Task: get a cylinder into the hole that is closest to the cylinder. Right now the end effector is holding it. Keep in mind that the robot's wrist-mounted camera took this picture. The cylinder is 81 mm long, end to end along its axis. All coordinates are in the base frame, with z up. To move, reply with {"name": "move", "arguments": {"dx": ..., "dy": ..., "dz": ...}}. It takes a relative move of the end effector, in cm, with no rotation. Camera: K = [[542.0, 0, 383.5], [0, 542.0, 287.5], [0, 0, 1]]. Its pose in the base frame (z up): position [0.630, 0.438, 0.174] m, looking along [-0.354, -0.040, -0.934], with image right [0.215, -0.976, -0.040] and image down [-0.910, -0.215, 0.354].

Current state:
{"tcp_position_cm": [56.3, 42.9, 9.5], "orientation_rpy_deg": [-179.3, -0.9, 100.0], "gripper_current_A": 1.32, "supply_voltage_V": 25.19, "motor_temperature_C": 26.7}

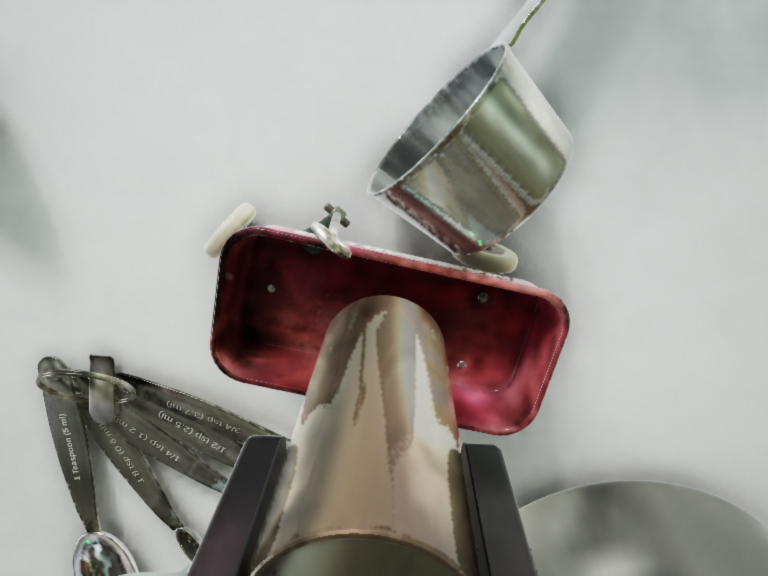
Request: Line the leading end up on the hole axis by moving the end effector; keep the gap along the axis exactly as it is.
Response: {"name": "move", "arguments": {"dx": 0.0, "dy": 0.0, "dz": 0.0}}
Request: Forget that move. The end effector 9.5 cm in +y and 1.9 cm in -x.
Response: {"name": "move", "arguments": {"dx": -1.9, "dy": 9.5, "dz": 0.0}}
